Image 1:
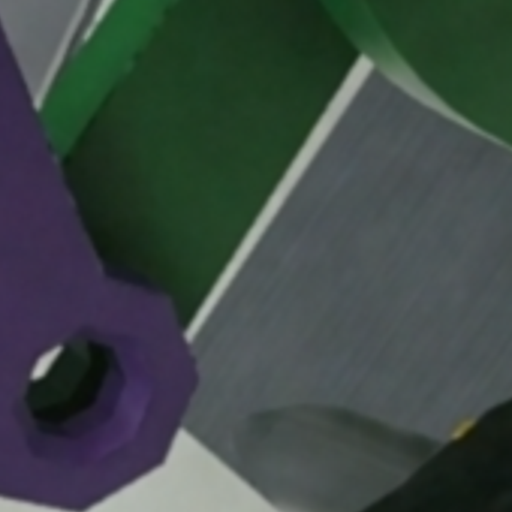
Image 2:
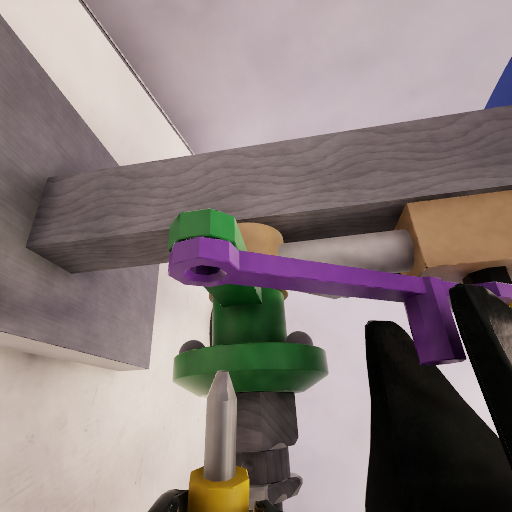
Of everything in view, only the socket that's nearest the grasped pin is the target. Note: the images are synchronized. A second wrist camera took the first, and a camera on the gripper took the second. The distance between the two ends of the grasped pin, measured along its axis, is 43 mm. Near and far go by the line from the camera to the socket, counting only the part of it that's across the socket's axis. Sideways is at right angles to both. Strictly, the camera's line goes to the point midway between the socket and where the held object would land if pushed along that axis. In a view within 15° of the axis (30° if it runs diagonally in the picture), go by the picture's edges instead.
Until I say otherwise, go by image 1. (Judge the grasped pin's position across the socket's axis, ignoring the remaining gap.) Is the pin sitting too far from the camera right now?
No
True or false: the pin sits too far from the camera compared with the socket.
False
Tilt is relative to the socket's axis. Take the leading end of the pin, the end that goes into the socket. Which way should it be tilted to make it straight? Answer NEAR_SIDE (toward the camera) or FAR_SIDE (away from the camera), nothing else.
FAR_SIDE
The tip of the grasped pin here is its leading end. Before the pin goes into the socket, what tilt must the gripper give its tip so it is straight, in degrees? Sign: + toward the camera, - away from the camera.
-3°
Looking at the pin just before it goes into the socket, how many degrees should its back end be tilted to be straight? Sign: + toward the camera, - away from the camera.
+3°
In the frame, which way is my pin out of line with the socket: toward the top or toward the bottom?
top
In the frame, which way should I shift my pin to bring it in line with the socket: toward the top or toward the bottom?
bottom
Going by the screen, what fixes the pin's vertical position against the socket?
Bring it lower
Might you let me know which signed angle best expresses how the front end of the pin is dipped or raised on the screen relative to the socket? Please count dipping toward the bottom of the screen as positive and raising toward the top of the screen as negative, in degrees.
+12°
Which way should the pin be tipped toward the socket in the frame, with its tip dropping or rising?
rising
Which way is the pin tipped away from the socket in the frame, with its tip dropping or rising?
dropping
